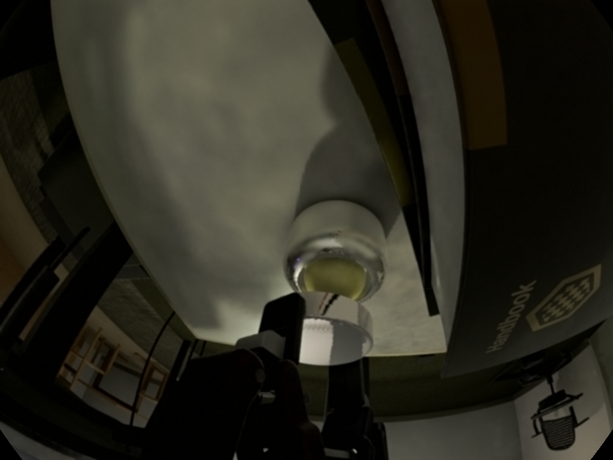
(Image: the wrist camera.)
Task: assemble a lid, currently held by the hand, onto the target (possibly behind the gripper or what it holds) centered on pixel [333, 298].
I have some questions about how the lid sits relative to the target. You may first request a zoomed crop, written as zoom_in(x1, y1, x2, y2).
zoom_in(230, 260, 370, 400)
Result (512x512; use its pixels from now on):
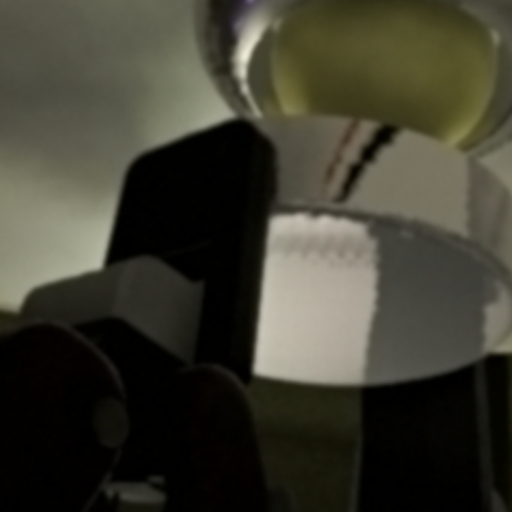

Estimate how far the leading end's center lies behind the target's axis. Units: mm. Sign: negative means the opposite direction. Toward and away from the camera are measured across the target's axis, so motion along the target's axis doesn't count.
0.1

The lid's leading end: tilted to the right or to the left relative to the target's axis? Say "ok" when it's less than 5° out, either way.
ok

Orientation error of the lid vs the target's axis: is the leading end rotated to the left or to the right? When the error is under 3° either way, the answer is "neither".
neither

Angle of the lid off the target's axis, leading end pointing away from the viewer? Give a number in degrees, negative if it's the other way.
0
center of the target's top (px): [378, 142]
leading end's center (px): [323, 232]
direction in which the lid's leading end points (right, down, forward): [0.12, -0.62, 0.78]
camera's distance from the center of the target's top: 16.2 cm
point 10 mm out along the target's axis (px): [375, 190]
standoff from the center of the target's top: 19.1 mm
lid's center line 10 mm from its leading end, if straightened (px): [317, 286]
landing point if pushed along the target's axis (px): [334, 139]
